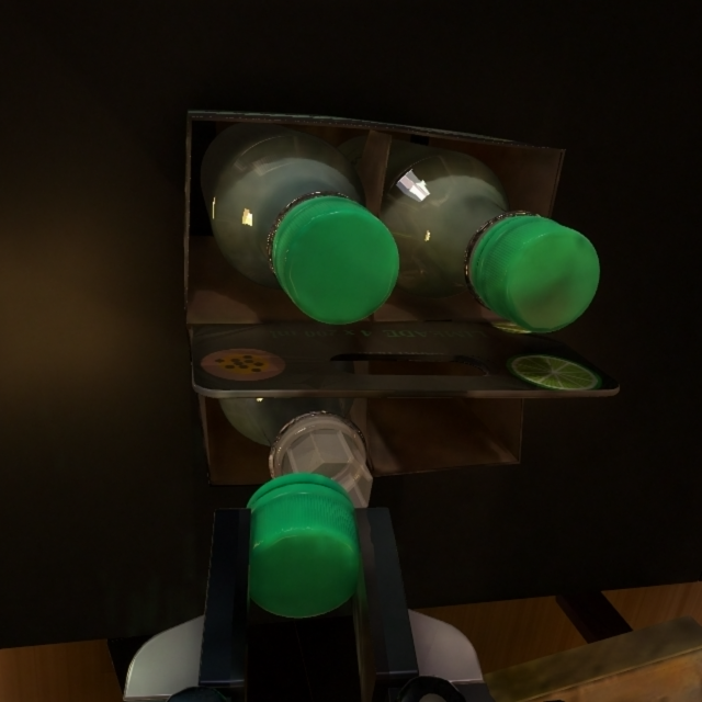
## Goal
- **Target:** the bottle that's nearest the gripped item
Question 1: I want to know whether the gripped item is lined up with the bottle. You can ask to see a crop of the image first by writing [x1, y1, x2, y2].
[170, 340, 440, 610]
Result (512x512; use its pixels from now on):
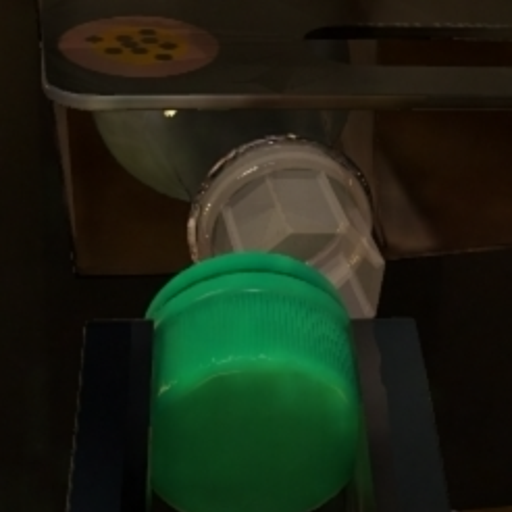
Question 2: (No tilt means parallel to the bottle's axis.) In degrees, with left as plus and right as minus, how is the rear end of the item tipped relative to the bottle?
+8.5°
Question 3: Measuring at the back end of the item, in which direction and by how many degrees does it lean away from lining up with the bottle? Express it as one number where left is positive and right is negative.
+8.5°
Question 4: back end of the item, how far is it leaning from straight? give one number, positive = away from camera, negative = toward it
+3.4°
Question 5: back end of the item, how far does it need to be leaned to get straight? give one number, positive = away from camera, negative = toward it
-3.4°
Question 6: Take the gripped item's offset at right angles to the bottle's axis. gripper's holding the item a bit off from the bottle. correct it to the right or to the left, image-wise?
to the right
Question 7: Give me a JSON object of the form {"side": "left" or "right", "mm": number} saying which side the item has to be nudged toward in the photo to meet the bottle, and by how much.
{"side": "right", "mm": 9}
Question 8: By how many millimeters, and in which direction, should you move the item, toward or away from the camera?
4 mm away from the camera
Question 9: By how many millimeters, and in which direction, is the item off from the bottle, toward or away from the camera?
4 mm toward the camera
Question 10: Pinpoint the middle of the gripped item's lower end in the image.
(246, 334)
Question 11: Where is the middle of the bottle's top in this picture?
(308, 290)
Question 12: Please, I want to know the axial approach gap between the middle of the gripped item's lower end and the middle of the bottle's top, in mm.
9
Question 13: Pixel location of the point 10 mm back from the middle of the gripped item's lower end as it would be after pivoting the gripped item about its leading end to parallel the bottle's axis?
(261, 386)
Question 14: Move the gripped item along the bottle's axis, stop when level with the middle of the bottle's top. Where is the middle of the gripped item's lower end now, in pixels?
(233, 292)
